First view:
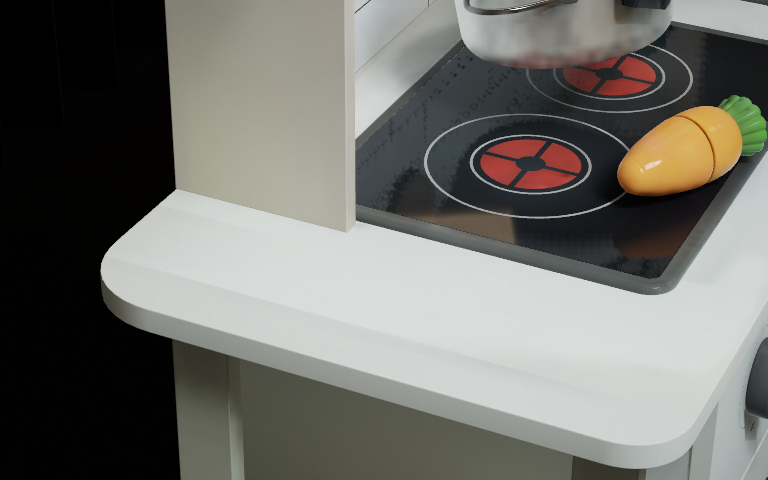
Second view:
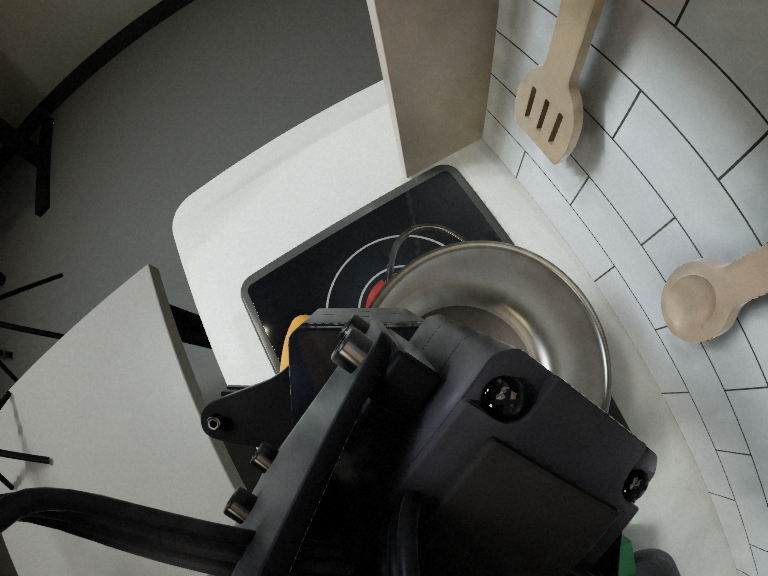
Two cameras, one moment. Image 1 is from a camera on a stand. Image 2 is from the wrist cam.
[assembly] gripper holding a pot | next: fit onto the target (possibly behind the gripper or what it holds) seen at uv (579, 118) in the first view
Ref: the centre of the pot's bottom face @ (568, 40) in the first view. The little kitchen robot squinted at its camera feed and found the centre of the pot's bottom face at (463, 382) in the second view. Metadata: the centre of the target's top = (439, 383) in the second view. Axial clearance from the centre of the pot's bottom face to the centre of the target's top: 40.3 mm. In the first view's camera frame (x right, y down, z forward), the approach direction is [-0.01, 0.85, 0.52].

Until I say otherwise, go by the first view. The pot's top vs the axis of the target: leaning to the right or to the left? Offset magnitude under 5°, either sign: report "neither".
left
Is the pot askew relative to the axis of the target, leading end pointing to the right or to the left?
right
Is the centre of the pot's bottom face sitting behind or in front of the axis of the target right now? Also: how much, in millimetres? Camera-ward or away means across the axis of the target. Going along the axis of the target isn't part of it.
9.8 mm behind
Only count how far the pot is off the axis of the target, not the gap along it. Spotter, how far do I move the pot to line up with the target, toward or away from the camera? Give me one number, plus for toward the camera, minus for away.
+9.8 mm
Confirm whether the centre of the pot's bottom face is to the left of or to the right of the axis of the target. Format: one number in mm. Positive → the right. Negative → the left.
-7.9
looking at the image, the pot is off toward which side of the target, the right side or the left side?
the left side
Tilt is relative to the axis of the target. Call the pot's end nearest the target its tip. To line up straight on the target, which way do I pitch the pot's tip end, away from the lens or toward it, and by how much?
Away from the lens, 8.3°
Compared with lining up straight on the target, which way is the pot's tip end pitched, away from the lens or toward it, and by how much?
Toward the lens, 8.3°
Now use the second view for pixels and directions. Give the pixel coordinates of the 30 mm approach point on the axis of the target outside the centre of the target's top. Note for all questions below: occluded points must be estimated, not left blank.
(440, 382)
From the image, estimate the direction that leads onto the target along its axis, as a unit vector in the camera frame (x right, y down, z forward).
[0.14, 0.26, 0.96]
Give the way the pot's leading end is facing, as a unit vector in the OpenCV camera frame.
[-0.08, 0.29, 0.95]
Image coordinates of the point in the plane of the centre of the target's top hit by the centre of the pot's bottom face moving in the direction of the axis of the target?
(459, 383)
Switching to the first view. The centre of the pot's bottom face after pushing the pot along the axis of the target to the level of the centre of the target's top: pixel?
(564, 109)
